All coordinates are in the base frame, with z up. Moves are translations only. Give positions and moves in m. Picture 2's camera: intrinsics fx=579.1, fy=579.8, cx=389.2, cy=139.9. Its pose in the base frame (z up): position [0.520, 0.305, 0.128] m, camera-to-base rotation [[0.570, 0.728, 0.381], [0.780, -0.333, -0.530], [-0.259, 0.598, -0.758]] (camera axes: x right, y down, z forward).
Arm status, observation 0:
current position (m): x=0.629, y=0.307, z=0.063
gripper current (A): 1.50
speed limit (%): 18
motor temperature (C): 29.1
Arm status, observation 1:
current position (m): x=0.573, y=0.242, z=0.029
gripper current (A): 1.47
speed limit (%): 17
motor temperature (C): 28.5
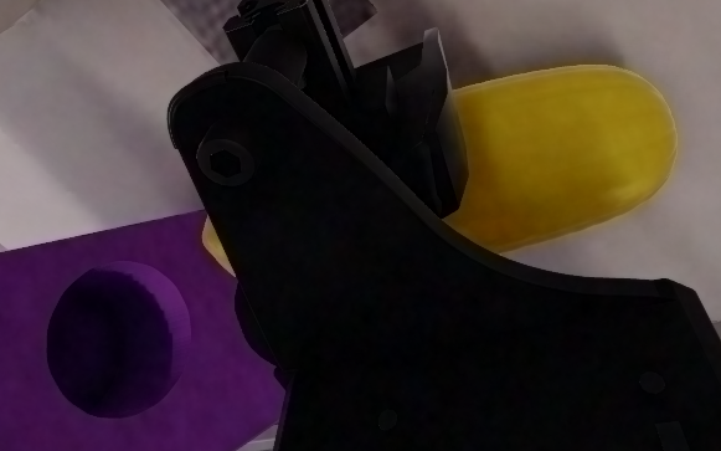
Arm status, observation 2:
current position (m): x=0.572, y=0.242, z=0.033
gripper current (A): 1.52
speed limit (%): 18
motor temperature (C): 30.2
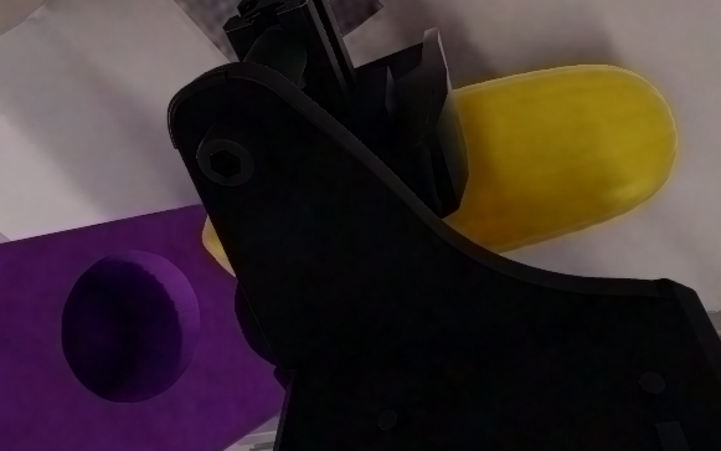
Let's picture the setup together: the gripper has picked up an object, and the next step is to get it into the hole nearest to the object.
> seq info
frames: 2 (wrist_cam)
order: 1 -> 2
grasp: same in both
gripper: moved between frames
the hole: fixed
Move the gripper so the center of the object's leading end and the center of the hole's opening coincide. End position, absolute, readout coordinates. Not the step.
x=0.582, y=0.211, z=0.040
